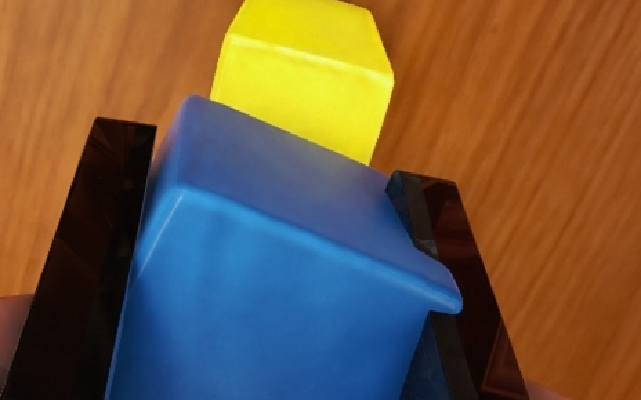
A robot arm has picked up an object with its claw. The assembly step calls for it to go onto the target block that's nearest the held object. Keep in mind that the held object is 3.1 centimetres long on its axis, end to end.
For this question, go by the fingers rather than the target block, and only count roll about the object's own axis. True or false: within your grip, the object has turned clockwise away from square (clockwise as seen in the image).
True
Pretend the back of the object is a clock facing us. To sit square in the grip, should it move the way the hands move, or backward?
It should move backward, 13°.
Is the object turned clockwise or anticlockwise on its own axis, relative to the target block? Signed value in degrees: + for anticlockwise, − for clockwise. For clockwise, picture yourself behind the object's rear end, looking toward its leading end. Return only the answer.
-12
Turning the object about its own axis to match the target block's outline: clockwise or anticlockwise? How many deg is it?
Anticlockwise, 12°
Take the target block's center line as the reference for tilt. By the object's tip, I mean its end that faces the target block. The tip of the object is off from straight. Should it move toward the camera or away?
toward
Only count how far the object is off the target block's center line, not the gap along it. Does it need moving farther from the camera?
No.
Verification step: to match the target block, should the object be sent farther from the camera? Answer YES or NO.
NO
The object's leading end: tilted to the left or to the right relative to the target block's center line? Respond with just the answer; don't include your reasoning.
Left
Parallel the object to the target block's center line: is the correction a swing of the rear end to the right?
No
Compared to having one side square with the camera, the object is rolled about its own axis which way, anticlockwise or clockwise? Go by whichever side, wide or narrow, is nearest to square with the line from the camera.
Clockwise
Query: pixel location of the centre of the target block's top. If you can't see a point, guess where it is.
[288, 136]
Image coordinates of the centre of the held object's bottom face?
[243, 227]
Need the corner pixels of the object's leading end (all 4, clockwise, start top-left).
[186, 83], [395, 175], [293, 353], [97, 276]
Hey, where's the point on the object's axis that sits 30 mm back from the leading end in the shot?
[253, 370]
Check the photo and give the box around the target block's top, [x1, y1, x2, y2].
[187, 32, 399, 232]
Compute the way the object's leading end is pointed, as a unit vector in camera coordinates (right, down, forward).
[-0.01, -0.31, 0.95]
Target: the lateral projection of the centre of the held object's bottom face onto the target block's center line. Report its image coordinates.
[280, 208]
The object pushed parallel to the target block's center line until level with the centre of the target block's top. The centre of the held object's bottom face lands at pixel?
[259, 151]
